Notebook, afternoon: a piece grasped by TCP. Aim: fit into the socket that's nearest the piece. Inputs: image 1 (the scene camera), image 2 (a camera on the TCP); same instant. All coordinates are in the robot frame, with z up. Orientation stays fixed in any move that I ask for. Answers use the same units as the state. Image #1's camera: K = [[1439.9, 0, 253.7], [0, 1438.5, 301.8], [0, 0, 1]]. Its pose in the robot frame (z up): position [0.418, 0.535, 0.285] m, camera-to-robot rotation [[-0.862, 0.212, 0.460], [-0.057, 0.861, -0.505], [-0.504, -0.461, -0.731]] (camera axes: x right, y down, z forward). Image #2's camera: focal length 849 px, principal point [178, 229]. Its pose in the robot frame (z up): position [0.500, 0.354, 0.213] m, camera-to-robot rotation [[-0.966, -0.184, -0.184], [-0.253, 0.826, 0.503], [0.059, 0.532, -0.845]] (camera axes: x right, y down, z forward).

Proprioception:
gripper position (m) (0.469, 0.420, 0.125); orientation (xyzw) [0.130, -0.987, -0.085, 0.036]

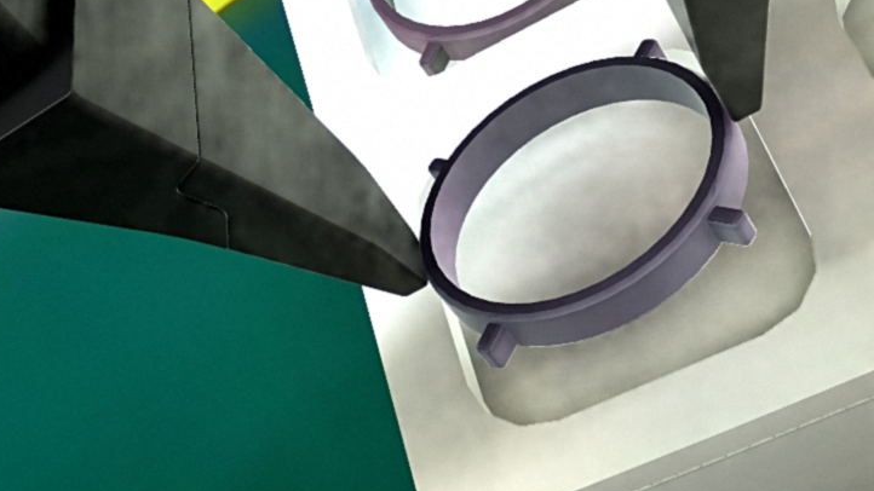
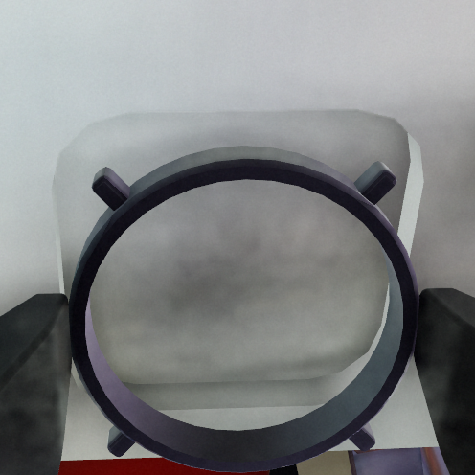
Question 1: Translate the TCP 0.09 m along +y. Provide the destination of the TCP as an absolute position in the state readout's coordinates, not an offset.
(0.469, 0.510, 0.125)
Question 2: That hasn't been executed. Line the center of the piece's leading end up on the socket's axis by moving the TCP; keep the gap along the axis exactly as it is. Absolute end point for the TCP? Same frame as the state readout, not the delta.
(0.469, 0.419, 0.125)
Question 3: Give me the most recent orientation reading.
[0.130, -0.987, -0.085, 0.036]
